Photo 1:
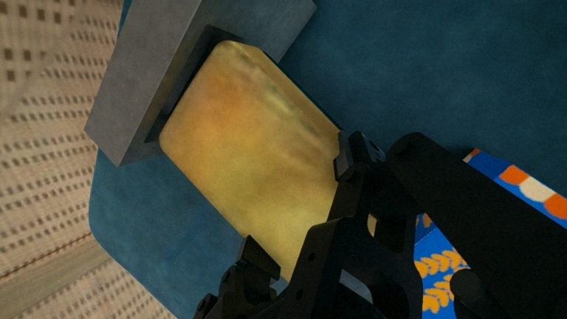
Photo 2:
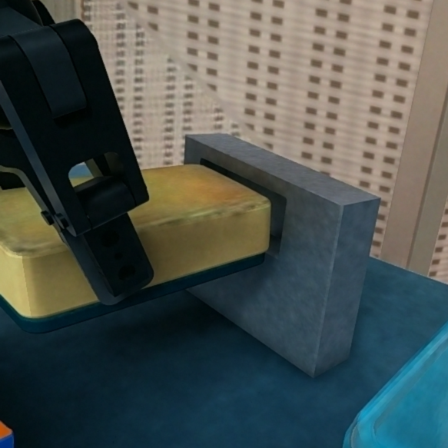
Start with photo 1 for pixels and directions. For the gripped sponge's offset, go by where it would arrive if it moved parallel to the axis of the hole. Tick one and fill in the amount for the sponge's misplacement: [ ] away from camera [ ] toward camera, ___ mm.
Toward camera, 1.9 mm

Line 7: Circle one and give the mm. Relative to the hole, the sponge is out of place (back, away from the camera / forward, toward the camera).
Forward, toward the camera, 1.9 mm

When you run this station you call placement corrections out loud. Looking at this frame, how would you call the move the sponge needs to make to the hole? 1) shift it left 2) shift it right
1

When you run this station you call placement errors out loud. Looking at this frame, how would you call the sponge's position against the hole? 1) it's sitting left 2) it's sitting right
2

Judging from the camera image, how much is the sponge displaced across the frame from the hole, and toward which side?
3.0 mm toward the right

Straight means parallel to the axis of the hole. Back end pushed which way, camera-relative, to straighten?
Toward the camera.

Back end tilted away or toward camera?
away

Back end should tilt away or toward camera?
toward
